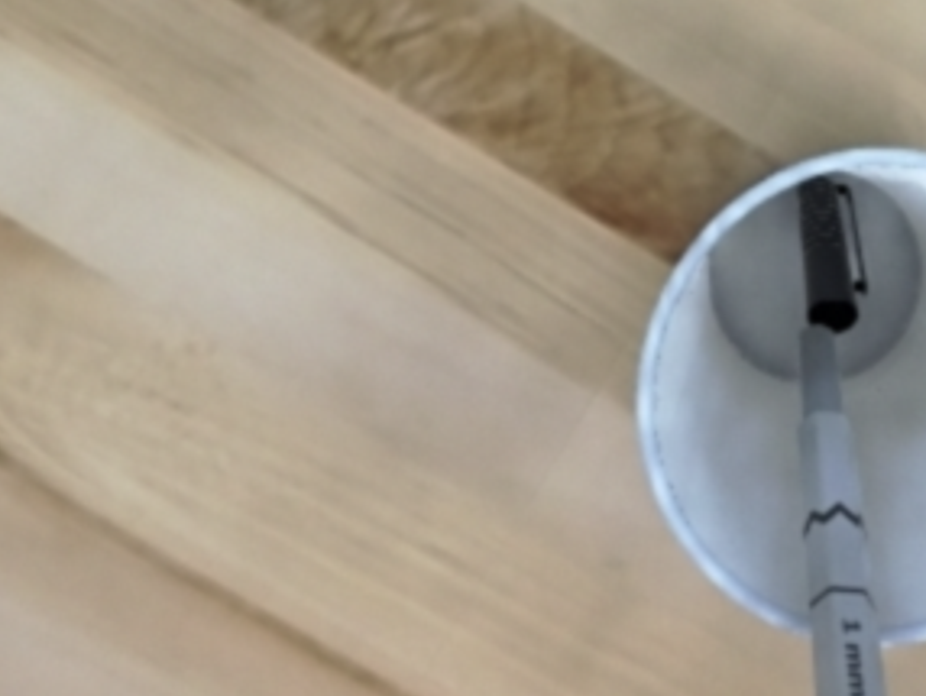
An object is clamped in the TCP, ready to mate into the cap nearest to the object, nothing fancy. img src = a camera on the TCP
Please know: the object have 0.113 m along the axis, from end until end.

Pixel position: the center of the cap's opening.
(832, 316)

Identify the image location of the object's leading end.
(816, 339)

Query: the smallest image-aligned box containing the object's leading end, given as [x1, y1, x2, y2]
[797, 324, 835, 354]

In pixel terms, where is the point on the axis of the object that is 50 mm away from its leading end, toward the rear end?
(834, 531)

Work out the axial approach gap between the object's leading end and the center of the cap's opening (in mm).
5 mm

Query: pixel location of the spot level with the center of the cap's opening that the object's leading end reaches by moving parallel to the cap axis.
(814, 322)

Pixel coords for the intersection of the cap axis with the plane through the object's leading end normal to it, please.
(834, 334)

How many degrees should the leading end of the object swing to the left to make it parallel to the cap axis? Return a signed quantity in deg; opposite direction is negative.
0.0

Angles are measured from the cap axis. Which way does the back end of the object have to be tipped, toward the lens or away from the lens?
Away from the lens

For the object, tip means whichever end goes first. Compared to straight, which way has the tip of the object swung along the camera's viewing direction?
Away from the camera

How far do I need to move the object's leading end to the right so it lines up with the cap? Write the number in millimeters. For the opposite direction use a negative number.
+4

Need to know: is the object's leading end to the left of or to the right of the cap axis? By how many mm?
Left, 4 mm

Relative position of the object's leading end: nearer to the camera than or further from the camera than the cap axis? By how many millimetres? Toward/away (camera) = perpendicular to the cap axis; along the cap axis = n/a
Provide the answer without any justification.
Further, 1 mm
